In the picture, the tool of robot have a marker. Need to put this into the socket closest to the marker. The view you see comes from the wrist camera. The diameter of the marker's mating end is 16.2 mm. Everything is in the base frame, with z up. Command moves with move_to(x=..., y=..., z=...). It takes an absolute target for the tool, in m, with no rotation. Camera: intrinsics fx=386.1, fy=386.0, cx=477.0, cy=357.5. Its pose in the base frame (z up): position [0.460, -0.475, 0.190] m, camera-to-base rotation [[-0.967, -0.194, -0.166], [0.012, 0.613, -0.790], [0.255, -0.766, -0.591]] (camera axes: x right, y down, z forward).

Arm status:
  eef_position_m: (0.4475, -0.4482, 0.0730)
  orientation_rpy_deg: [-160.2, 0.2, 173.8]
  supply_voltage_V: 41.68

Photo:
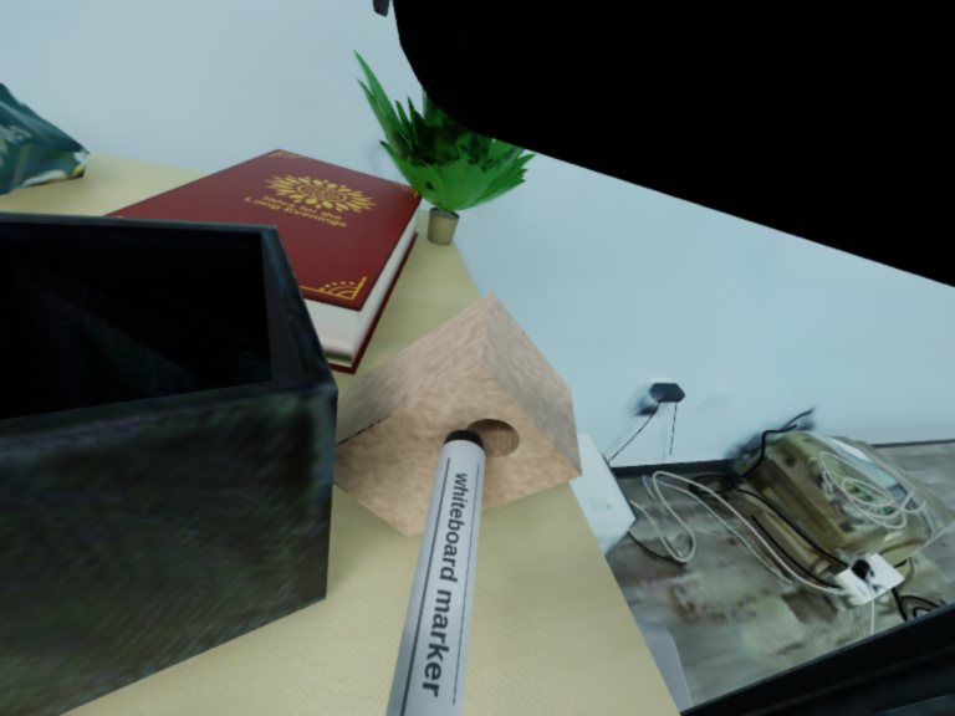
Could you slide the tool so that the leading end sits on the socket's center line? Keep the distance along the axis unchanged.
move_to(x=0.4383, y=-0.4471, z=0.0763)
